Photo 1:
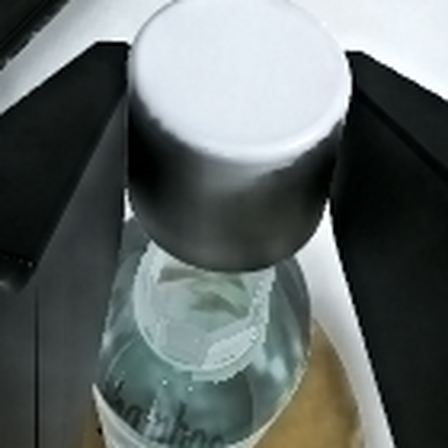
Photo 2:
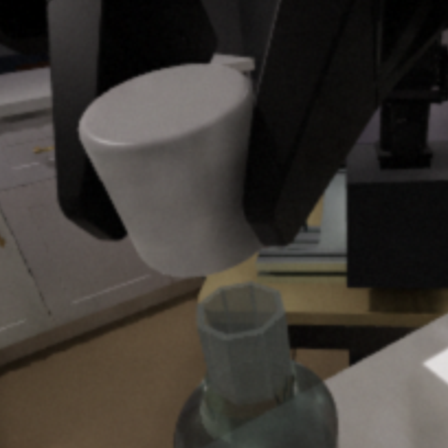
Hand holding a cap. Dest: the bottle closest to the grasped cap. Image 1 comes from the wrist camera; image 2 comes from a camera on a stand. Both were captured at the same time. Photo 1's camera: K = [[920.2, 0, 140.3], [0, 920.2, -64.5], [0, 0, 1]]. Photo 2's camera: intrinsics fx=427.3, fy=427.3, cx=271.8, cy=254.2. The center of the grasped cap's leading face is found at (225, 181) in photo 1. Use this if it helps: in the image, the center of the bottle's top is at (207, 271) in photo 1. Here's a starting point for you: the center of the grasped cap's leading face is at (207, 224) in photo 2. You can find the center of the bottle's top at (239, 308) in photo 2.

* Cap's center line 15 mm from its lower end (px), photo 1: (234, 100)
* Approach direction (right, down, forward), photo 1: [0.00, 0.56, 0.83]
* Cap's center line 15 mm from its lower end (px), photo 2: (178, 141)
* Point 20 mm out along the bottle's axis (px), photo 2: (223, 215)
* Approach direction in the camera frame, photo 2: [0.10, 0.85, 0.52]
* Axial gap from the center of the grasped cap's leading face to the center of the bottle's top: 21 mm
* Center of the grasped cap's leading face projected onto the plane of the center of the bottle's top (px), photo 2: (227, 323)
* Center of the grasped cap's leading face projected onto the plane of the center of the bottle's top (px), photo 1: (213, 234)
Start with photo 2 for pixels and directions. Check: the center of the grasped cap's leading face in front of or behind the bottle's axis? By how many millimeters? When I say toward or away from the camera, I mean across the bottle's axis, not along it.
4 mm in front
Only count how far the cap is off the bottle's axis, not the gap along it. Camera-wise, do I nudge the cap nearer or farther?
farther
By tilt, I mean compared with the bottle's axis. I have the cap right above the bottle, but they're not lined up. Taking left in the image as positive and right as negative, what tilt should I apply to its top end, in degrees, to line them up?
-6°
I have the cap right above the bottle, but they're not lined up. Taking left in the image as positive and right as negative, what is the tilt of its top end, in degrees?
6°
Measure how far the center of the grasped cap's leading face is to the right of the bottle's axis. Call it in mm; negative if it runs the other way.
-3
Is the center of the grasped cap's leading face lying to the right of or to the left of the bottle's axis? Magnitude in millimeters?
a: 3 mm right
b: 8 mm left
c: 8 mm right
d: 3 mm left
d
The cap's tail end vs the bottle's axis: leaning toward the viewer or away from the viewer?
Toward
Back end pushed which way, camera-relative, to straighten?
Away from the camera.
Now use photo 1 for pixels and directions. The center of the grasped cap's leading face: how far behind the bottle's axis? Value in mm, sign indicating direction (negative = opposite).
5
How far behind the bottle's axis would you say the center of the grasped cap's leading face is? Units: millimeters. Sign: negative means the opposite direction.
5
